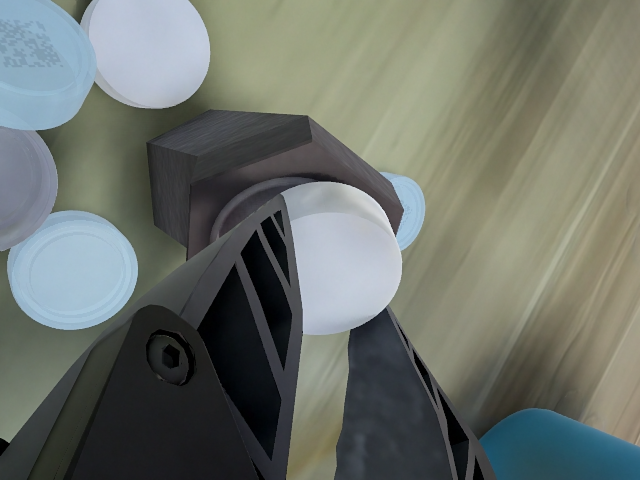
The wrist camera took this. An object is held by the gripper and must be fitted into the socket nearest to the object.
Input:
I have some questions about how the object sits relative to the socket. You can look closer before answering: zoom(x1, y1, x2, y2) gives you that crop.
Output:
zoom(100, 70, 450, 420)
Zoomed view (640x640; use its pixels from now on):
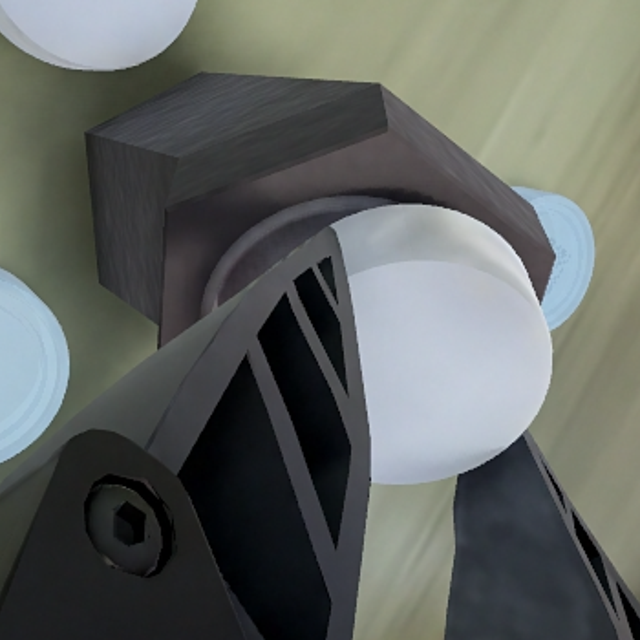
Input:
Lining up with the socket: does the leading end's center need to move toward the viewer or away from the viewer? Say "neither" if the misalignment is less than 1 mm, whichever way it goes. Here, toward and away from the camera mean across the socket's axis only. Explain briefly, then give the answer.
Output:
Leading end at [401, 321], socket at [350, 329]
Gap along the axis ≈ 4.5 mm
Pushed straight in, it lands at [398, 301]
Its miss has a component of 22.6 px toward the viewer
Scale that way ≈ 6.55 px/mm
Offset = 22.6 / 6.55 = 3.5 mm
=> Away
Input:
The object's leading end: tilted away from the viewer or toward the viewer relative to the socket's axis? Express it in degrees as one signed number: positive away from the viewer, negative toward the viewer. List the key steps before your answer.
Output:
If it were straight, the object would be seen about 34° from end-on
It's seen about 35° from end-on
Its rear end leans 35 - 34 = 1° away from the viewer, so its leading end points toward the viewer
=> -1
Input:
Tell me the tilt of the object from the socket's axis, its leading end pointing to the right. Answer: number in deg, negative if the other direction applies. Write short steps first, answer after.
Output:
Leading end at [401, 321]
10 mm back along its center line: [411, 371]
If it were straight, that would be at [409, 370]
The difference has a component of 1.4 px to the right
At about 8.86 px/mm, that's 1.4 / 8.86 = 0.2 mm
Its rear end leans asin(0.2 / 10) = 1° that way, so its leading end points to the left
=> -1
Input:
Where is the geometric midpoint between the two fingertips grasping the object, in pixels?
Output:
[410, 326]
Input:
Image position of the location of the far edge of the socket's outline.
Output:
[364, 432]
